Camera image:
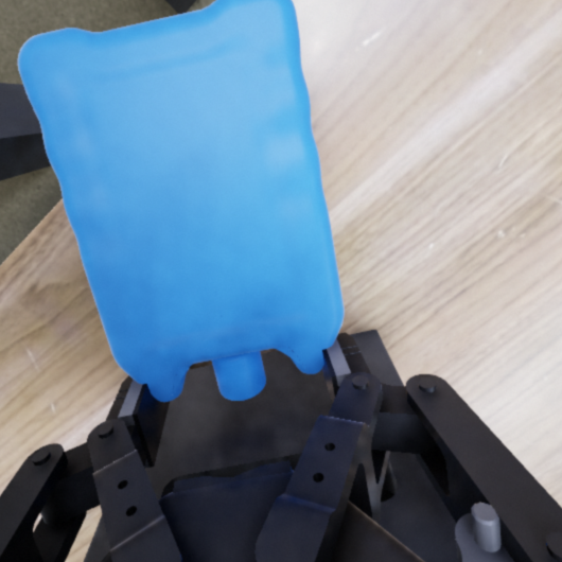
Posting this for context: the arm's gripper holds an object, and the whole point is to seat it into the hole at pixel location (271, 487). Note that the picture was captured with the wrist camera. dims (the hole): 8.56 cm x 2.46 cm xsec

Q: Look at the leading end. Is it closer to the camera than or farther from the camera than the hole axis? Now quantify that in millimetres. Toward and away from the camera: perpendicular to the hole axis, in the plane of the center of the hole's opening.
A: 26.7 mm farther
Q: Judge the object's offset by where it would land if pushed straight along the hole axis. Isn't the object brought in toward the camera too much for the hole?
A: No
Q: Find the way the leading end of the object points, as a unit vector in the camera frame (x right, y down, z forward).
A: [0.20, 0.95, 0.25]
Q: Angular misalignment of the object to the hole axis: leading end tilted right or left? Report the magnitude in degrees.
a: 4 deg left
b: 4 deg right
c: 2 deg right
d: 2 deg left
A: a
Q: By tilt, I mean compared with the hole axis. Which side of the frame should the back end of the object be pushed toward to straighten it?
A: Left
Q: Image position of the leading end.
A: [243, 385]
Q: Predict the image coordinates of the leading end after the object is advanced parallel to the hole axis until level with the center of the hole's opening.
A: [258, 433]
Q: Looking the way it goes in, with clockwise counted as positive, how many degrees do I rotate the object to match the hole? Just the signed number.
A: +3
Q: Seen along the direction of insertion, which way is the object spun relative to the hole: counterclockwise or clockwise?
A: It's spun counterclockwise.
